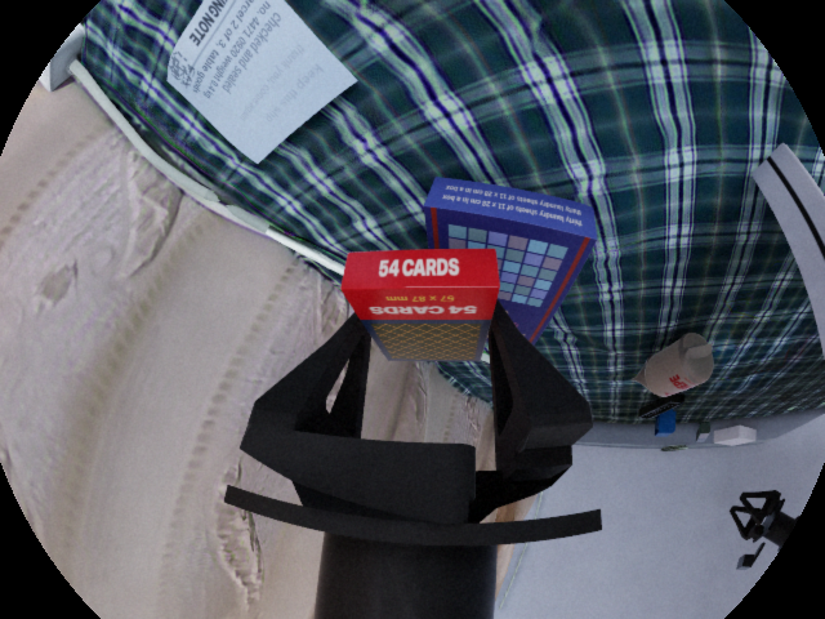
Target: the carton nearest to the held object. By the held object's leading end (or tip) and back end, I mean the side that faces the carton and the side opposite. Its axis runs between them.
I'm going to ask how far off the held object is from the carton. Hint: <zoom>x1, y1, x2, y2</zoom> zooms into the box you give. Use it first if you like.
<zoom>190, 149, 660, 619</zoom>
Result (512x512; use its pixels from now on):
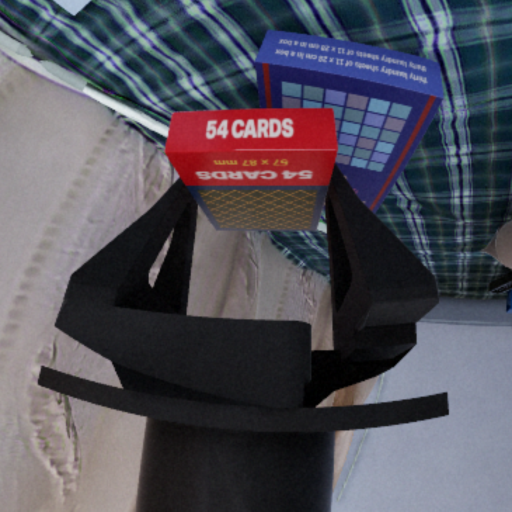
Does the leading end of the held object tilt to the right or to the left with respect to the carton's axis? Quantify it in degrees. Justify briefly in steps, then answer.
Leading end at (260, 166)
10 mm back along its center line: (259, 186)
If it were straight, that would be at (254, 185)
The difference has a component of 5.2 px to the right
At about 2.18 px/mm, that's 5.2 / 2.18 = 2.4 mm
Its back end leans asin(2.4 / 10) = 14° that way, so its leading end points to the left
Final answer: 14 degrees left
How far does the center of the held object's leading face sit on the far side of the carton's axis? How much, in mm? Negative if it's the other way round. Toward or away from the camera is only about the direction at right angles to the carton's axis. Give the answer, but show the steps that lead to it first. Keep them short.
Leading end at (260, 166), carton at (331, 164)
Gap along the axis ≈ 9.3 mm
Pushed straight on, it lands at (265, 150)
Its miss has a component of 3.2 px further from the camera
Scale that way ≈ 1.07 px/mm
Offset = 3.2 / 1.07 = 3.0 mm
Final answer: 3.0
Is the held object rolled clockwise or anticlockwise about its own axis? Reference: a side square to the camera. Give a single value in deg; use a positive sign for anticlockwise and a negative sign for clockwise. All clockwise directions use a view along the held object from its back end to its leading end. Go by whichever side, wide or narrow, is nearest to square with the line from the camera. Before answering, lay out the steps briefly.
Across its leading end, its midline runs from (199, 167) to (323, 166)
Square to the camera, that would run from (198, 164) to (322, 169)
So it's rolled about 5° anticlockwise
Final answer: 5
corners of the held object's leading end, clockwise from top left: (171, 111), (334, 106), (316, 202), (217, 202)
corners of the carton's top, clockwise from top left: (253, 60), (445, 98), (370, 221), (268, 198)
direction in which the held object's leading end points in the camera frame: [0.05, -0.90, 0.44]
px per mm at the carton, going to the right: 2.1
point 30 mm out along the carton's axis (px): (319, 223)
